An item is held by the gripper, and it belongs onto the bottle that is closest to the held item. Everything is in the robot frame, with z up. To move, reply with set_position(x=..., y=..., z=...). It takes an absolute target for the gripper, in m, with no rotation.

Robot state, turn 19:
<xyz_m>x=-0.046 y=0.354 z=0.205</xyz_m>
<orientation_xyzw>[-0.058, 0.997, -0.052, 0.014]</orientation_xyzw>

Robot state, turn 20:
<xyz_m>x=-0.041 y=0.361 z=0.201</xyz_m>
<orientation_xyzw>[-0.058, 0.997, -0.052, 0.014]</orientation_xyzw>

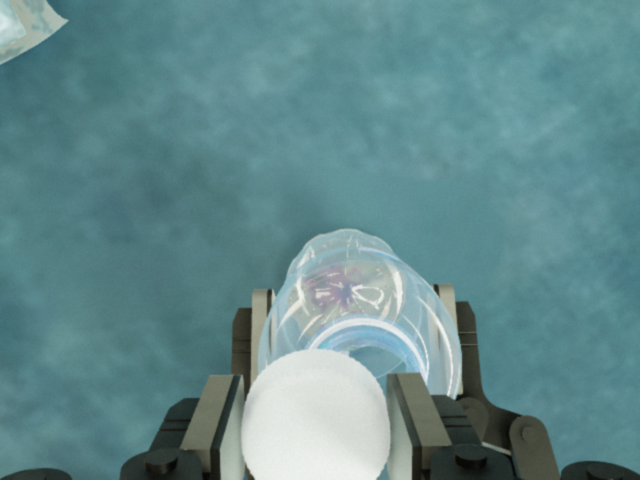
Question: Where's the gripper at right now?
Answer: x=-0.041 y=0.361 z=0.201
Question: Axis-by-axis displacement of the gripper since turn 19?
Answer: x=0.005 y=0.007 z=-0.004
